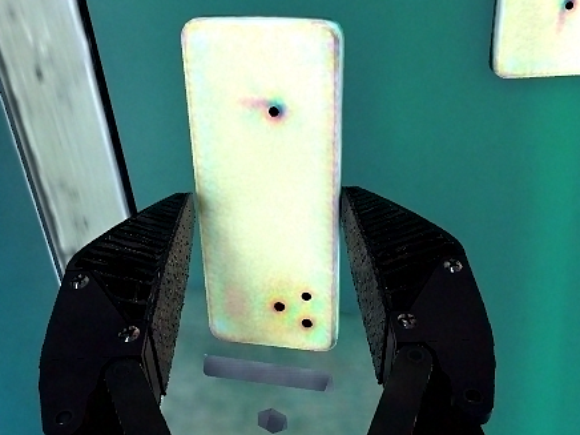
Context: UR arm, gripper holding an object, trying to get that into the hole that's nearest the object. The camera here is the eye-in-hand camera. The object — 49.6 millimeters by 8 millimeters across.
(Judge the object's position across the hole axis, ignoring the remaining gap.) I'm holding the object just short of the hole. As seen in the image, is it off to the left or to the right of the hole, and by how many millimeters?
To the left, 1.7 mm
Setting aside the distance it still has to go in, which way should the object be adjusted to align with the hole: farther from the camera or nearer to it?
Farther
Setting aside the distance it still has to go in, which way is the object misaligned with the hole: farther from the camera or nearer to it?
Nearer
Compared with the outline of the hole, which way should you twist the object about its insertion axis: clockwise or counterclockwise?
Twist it counterclockwise.
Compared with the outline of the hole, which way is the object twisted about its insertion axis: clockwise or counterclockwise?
It's twisted clockwise.
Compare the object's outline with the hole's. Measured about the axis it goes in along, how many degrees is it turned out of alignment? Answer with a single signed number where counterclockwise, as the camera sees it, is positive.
-15 degrees
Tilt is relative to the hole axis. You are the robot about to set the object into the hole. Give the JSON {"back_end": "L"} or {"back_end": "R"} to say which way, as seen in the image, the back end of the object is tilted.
{"back_end": "L"}
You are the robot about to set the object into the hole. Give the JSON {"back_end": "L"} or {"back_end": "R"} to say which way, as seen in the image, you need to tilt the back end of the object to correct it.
{"back_end": "R"}
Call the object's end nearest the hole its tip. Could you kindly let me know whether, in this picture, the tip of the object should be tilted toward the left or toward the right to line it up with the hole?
The tip should be tilted toward the left.
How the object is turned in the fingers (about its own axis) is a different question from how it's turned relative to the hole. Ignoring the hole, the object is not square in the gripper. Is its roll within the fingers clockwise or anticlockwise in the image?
Clockwise
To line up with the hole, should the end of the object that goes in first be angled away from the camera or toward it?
toward
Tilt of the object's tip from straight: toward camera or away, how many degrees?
Away, 5°
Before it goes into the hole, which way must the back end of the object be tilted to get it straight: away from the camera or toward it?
The back end must be tilted 5° away from the camera.
